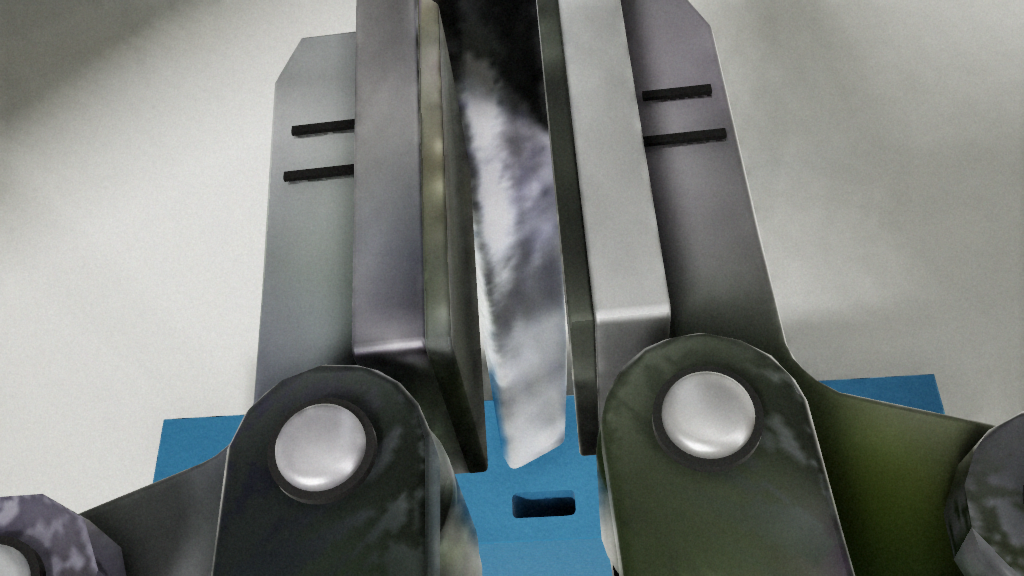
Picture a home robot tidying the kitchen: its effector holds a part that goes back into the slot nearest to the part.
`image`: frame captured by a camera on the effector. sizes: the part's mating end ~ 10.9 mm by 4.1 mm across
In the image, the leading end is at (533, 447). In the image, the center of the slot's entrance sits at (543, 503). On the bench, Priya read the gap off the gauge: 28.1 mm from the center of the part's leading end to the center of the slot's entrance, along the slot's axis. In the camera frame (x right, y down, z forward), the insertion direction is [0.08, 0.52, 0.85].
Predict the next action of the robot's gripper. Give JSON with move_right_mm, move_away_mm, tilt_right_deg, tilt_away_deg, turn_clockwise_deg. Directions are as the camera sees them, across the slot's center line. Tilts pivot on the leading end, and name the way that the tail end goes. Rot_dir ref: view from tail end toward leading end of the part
{"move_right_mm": 0.1, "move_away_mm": 0.4, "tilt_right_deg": -1, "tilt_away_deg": -1, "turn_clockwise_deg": 27}

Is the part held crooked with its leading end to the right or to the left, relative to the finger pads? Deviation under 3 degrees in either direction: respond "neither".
neither

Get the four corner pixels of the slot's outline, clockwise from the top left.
(511, 492), (574, 489), (576, 515), (512, 518)

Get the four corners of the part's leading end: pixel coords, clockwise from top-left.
(500, 452), (554, 423), (566, 442), (512, 472)

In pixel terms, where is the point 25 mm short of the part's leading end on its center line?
(524, 377)

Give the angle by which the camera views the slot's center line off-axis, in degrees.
20

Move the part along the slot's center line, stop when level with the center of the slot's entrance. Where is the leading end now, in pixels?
(543, 506)

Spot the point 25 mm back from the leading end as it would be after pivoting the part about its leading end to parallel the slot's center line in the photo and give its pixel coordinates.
(522, 379)

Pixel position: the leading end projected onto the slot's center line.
(534, 445)
